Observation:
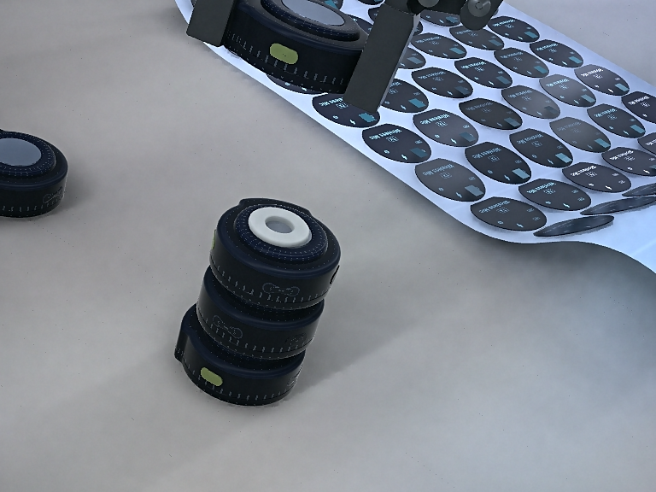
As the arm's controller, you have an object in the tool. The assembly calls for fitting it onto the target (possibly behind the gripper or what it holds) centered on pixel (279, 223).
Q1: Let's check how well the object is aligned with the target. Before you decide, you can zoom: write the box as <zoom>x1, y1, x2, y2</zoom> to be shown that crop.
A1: <zoom>60, 0, 430, 370</zoom>
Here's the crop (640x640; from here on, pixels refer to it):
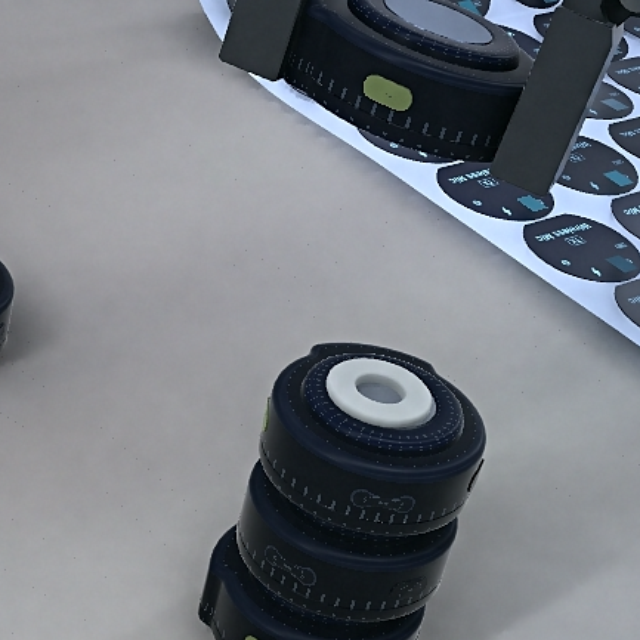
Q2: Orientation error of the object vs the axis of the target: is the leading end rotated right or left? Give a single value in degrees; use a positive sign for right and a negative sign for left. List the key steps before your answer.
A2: Leading end at [399, 107]
10 mm back along its center line: [425, 32]
If it were straight, that would be at [419, 33]
The difference has a component of 5.7 px right
At about 8.28 px/mm, that's 5.7 / 8.28 = 0.7 mm
Its rear end leans asin(0.7 / 10) = 4° that way, so its leading end points left
Final answer: -4
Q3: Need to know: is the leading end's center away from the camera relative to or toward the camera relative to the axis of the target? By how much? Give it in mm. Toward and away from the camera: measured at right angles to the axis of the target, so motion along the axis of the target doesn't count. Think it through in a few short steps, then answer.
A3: Leading end at [399, 107], target at [380, 387]
Gap along the axis ≈ 36.6 mm
Pushed straight on, it lands at [332, 351]
Its miss has a component of 20.9 px away from the camera
Scale that way ≈ 3.97 px/mm
Offset = 20.9 / 3.97 = 5.3 mm
Final answer: away, 5.3 mm
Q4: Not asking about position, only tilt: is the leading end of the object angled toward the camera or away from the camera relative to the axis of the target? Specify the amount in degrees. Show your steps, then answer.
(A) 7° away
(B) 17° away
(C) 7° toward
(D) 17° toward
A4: Leading end at [399, 107]
10 mm back along its center line: [425, 32]
If it were straight, that would be at [419, 33]
The difference has a component of 3.9 px away from the camera
At about 3.15 px/mm, that's 3.9 / 3.15 = 1.2 mm
Its rear end leans asin(1.2 / 10) = 7° that way, so its leading end points toward the camera
Final answer: C
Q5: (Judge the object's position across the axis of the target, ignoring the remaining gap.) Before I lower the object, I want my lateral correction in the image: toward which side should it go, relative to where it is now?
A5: The right.
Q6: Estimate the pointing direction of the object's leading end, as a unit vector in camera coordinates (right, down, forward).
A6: [-0.34, 0.84, 0.42]
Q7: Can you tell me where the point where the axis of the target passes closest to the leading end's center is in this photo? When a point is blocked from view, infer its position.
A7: [452, 141]
